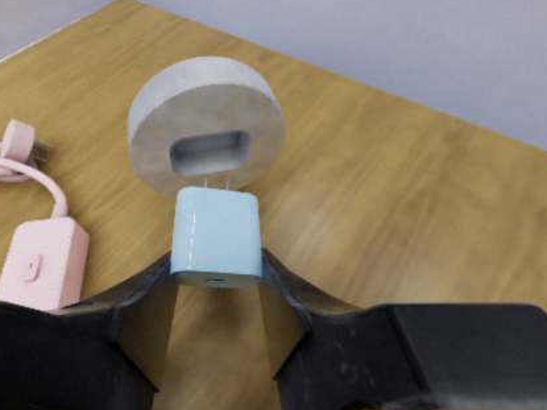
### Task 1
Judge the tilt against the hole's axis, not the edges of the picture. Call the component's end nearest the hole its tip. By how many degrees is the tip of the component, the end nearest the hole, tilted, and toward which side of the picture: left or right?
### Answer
13° to the right
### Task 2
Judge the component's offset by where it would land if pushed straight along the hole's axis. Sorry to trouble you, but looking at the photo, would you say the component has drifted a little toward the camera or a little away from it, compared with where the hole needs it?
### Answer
away
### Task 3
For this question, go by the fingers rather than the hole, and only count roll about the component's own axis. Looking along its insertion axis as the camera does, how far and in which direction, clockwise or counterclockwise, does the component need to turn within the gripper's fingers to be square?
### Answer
It needs to turn 14° counterclockwise in the fingers.
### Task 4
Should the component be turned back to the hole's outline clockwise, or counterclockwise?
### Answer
counterclockwise
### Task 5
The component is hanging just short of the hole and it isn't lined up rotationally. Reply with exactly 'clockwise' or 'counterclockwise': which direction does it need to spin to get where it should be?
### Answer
counterclockwise
